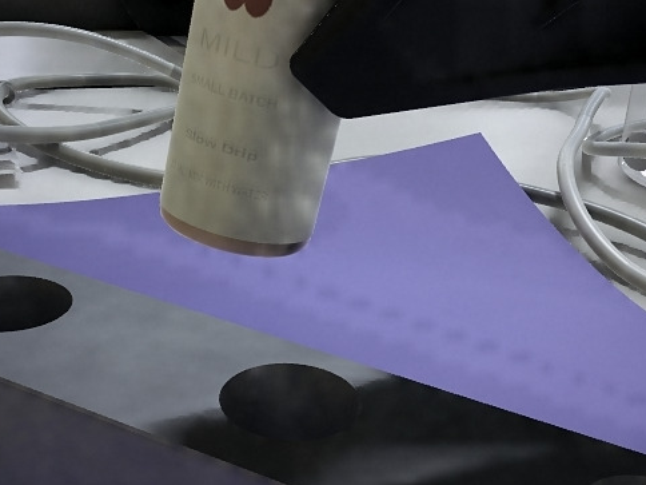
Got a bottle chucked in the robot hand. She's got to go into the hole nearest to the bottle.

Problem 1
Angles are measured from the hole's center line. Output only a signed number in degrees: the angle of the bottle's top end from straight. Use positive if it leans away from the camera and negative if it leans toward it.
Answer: 4
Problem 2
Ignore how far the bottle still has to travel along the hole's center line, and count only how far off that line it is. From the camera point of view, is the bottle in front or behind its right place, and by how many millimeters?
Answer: In front, 3.1 mm
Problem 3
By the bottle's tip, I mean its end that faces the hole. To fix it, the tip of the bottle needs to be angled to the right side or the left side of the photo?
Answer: It needs to be angled to the right side.
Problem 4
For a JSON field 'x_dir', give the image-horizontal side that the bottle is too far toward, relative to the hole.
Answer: left
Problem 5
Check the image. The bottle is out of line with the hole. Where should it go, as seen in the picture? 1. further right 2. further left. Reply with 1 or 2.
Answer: 1
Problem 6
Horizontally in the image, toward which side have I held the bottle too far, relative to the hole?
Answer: The left.
